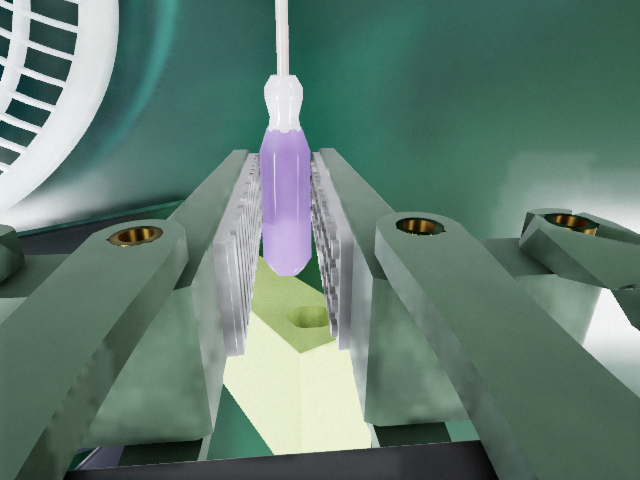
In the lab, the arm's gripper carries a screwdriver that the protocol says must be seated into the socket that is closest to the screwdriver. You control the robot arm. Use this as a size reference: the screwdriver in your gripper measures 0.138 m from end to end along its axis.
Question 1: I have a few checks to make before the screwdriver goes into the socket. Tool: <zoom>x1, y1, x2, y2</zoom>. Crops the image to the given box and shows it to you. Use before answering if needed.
<zoom>160, 10, 510, 360</zoom>
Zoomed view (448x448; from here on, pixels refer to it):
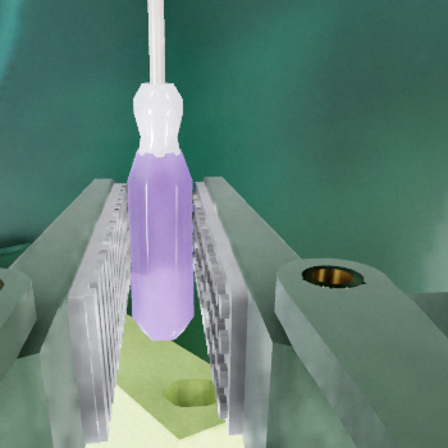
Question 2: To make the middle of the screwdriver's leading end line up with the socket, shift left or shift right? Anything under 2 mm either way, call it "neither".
Right
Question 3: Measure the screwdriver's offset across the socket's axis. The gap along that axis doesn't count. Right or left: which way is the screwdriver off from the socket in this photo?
It's off to the left.
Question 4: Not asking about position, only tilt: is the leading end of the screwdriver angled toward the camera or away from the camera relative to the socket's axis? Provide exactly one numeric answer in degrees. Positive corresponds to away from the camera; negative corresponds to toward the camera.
9
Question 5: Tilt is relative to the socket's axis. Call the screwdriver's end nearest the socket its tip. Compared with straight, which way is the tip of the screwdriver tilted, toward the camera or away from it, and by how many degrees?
Away from the camera, 9°
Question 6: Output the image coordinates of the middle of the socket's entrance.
(193, 392)
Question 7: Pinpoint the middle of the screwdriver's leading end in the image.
(163, 331)
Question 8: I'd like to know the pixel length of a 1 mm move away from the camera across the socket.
1.7
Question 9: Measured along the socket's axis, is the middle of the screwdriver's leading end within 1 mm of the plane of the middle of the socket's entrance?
No
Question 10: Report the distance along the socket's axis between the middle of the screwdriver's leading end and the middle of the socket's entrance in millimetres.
18.5 mm
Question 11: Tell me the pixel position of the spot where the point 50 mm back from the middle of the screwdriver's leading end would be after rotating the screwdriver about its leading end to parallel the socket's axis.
(157, 138)
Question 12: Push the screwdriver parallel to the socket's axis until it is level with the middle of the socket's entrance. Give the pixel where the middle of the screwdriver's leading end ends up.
(165, 392)
